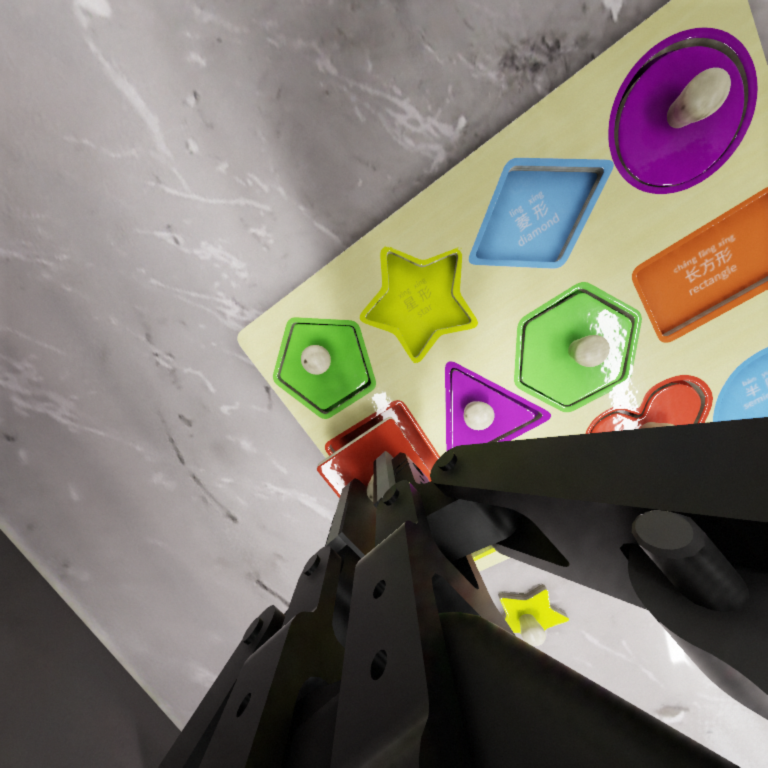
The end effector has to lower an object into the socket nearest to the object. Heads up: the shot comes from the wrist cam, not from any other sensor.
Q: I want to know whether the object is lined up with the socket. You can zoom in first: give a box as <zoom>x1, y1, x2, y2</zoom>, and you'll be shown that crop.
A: <zoom>230, 330, 470, 570</zoom>
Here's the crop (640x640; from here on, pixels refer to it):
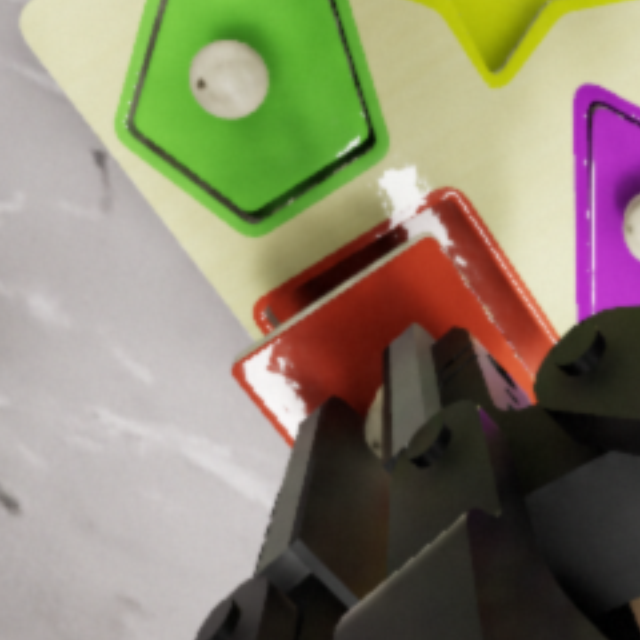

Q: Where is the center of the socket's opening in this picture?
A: [415, 344]

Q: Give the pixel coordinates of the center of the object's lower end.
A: [395, 380]

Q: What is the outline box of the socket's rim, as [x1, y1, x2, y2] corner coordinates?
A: [258, 193, 574, 479]

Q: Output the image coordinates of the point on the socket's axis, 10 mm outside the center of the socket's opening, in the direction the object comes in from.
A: [413, 373]

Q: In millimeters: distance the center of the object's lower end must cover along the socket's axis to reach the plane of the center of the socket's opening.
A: 11 mm

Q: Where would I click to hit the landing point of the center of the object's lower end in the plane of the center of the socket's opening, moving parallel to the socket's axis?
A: [399, 348]

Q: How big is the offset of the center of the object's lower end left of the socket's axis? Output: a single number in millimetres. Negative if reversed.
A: 3

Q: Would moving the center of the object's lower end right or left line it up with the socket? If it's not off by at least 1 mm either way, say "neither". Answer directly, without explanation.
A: Right

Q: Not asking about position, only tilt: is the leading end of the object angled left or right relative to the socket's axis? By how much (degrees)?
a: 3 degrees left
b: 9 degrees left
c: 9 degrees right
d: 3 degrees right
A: b

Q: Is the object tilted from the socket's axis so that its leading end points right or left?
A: Left

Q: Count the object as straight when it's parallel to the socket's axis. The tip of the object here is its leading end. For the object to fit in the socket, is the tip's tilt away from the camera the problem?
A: Yes

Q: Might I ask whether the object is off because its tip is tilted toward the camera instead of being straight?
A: No

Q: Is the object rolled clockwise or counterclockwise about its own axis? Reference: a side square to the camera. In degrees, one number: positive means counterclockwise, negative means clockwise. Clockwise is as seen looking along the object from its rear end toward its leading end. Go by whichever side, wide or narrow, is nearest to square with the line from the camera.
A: 25

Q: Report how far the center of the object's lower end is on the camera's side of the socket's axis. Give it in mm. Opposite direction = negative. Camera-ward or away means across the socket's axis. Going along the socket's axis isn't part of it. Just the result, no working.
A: -1

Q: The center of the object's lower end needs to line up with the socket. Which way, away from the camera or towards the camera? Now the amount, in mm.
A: Towards, 1 mm
